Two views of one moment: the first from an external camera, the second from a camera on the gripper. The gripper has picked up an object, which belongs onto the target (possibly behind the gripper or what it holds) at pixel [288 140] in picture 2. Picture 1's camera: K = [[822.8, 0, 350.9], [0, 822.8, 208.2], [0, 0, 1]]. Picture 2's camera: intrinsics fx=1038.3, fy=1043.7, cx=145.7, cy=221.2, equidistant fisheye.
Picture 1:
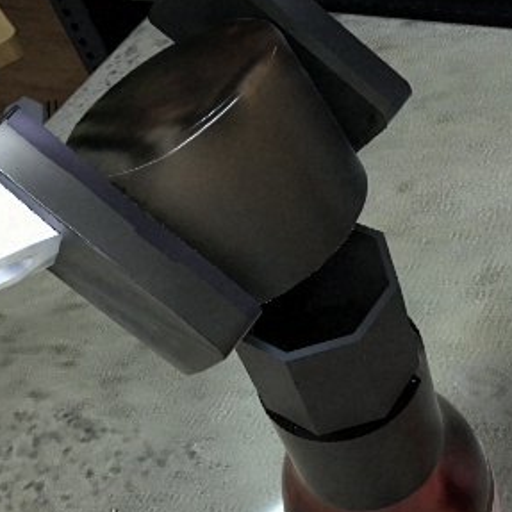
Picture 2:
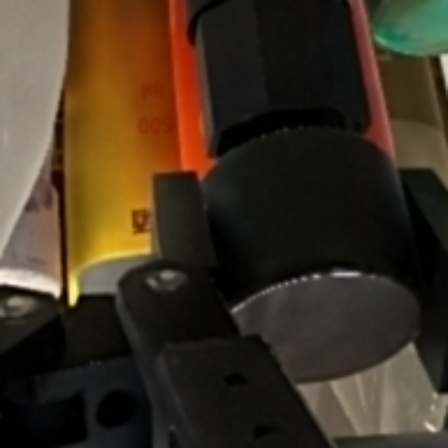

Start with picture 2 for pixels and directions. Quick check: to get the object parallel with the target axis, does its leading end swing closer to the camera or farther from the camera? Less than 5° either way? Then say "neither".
closer
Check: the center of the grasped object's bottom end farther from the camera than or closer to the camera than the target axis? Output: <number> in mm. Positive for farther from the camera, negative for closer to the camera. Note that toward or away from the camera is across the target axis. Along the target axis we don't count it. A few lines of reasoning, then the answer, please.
Picture 2: leading end at [295, 198], target at [288, 140]
Picture 1: leading end at [264, 227], target at [307, 281]
Let g be the gap along the axis, d the offset away from picture 2's camera, and s the offset to the right in picture 2
s ≈ -0.1 mm
In picture 2 it looks 9.4 mm out along the axis: 0.92 g + 0.39 d = 9.4
In picture 1 it looks -3.0 mm across the axis (right is positive): 0.78 d + 0.63 s = -3.0
Solving: g = 11.8 mm, d = -3.8 mm
So: -3.8
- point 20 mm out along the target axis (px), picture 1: [273, 191]
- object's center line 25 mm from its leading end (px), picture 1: [166, 92]
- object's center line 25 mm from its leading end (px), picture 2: [319, 330]
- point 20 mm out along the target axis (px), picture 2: [303, 252]
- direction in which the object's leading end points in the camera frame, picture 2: [-0.06, -0.79, 0.61]
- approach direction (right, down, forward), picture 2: [-0.08, -0.94, 0.33]
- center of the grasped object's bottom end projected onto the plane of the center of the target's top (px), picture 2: [286, 131]
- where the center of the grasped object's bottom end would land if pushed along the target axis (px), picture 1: [285, 278]
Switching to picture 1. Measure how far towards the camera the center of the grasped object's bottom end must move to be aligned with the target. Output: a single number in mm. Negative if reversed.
+2.4
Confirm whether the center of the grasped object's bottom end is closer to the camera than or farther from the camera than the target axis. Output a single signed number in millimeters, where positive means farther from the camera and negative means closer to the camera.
+2.4
